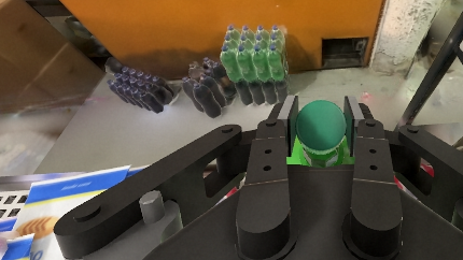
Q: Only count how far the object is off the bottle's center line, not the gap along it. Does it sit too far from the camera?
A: Yes.
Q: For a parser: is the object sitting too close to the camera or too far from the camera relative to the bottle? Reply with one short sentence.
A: It is too far from the camera.
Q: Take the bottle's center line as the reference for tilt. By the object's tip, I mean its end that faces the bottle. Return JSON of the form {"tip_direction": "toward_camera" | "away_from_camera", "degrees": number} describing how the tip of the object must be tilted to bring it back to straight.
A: {"tip_direction": "toward_camera", "degrees": 17}
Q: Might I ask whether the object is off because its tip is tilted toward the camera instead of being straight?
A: No
